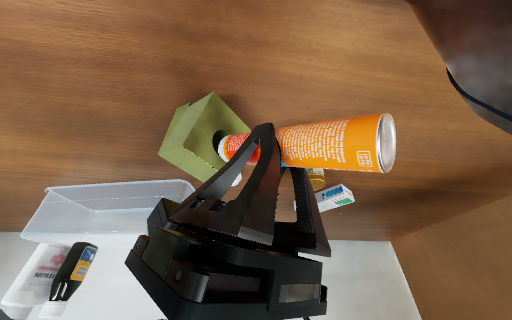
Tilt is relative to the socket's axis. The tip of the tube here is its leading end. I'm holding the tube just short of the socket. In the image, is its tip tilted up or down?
Up
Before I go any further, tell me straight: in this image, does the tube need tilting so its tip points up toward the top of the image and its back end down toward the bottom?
No
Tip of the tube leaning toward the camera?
No
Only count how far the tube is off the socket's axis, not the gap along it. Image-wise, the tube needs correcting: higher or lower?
Higher
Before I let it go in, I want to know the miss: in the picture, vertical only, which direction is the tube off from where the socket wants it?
Down
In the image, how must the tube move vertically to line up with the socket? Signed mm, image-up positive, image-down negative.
+7 mm
